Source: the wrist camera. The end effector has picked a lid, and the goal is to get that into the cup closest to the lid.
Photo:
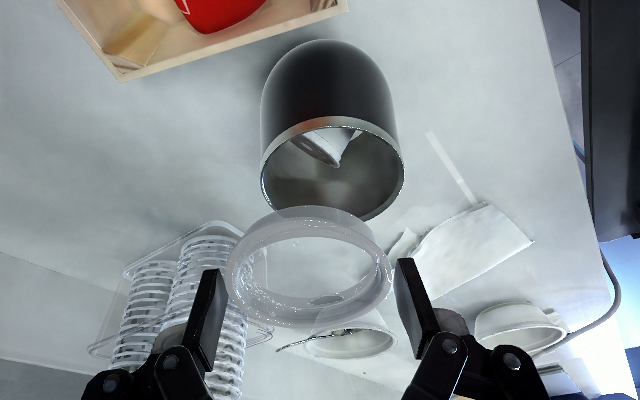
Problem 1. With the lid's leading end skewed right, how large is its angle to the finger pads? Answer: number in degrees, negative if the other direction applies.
0
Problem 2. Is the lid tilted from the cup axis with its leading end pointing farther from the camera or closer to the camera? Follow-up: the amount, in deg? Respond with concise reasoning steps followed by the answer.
If it were straight, the lid would be seen about 58° from end-on
It's seen about 50° from end-on
Its rear end leans 58 - 50 = 8° closer to the camera, so its leading end points farther from the camera
Answer: 8° farther
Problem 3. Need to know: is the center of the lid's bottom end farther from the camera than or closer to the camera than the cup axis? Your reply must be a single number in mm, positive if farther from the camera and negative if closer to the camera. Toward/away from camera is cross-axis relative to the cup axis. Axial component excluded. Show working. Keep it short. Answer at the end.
Leading end at (309, 258), cup at (332, 185)
Gap along the axis ≈ 35.2 mm
Pushed straight in, it lands at (309, 206)
Its miss has a component of 19.4 px farther from the camera
Scale that way ≈ 1.2 px/mm
Offset = 19.4 / 1.2 = 16.2 mm
Answer: 16.2
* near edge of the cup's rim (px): (331, 128)
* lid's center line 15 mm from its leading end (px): (310, 282)
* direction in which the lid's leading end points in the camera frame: [-0.04, -0.64, 0.77]
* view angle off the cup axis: 46°
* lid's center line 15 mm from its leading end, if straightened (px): (310, 285)
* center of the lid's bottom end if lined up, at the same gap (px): (336, 238)
